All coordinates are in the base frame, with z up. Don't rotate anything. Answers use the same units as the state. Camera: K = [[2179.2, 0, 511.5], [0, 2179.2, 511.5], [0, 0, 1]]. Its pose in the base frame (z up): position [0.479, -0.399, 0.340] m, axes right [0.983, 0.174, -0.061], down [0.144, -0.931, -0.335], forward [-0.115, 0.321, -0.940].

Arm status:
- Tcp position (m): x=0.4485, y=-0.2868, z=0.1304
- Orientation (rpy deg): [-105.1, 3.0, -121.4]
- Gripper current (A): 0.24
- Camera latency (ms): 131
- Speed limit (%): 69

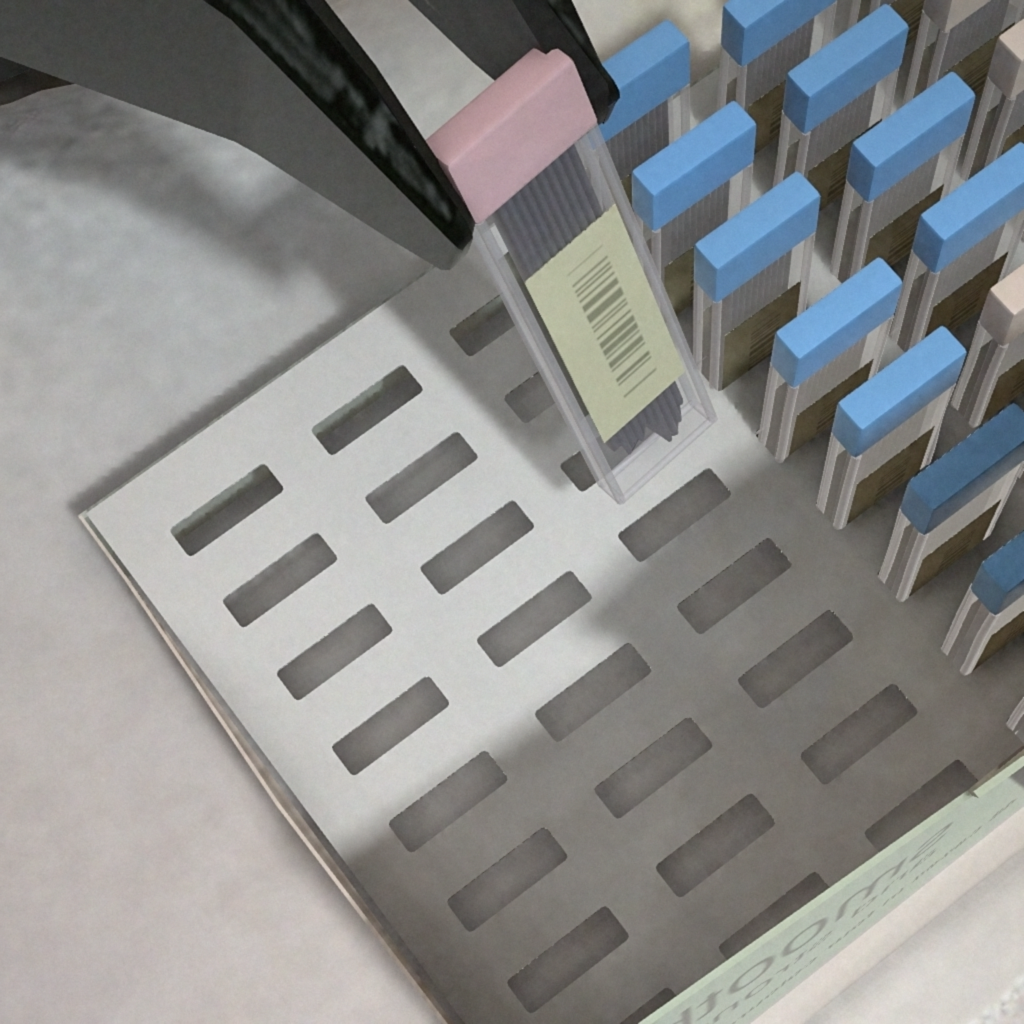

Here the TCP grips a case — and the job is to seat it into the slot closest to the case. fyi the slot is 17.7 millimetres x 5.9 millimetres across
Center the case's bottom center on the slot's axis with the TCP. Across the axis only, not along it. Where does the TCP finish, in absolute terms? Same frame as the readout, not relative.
x=0.4505, y=-0.2841, z=0.1304

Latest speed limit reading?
69%
